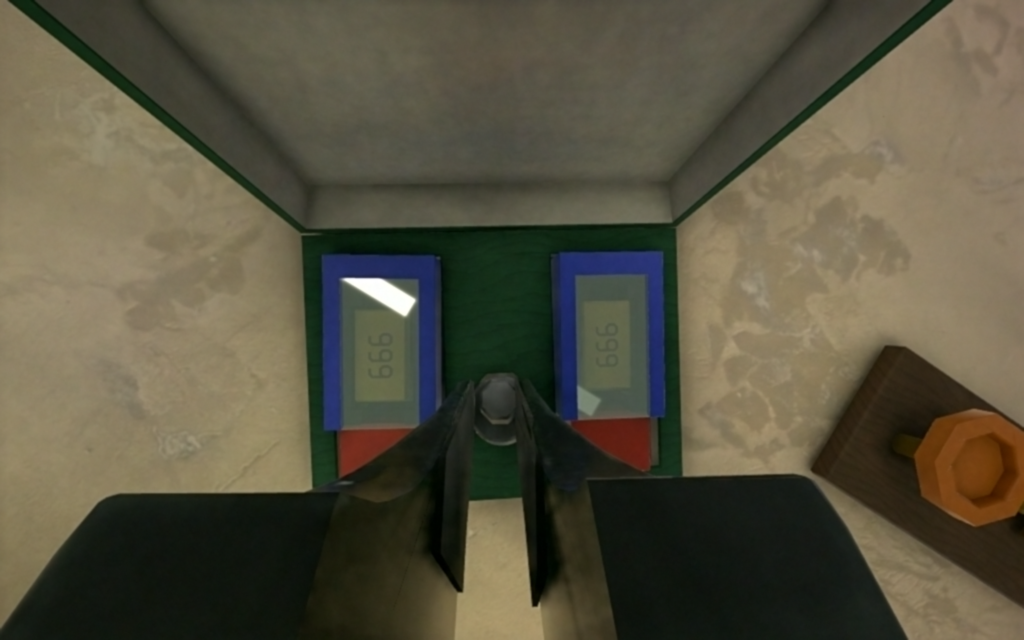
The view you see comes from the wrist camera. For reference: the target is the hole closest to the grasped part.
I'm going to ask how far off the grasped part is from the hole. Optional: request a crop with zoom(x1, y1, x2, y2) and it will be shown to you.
zoom(420, 340, 570, 490)
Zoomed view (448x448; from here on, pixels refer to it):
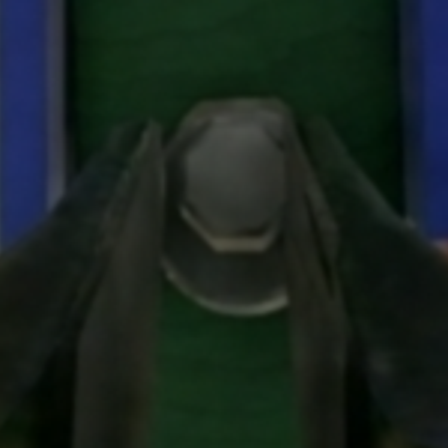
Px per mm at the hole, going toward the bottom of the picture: 6.4
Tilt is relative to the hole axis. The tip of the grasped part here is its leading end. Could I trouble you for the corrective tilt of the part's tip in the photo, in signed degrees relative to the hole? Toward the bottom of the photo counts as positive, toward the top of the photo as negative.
-25°
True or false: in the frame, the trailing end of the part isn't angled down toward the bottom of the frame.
True
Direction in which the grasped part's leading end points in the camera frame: [0.01, 0.40, 0.91]
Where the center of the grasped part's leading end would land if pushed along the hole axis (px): [240, 195]
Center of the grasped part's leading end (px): [244, 219]
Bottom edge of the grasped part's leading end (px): [243, 315]
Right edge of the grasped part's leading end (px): [336, 216]
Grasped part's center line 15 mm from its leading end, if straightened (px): [249, 249]
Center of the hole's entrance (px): [242, 194]
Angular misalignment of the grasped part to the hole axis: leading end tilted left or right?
Right
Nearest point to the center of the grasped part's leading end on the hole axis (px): [246, 218]
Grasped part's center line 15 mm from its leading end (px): [241, 198]
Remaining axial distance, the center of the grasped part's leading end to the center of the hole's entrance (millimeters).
Can't tell exactly when looking along the axis: about 0 to 17 mm. A look from the side would settle it.
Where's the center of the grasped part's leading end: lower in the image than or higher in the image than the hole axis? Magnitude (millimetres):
0.2 mm lower
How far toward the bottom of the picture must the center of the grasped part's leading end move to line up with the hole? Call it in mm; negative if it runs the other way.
-0.2
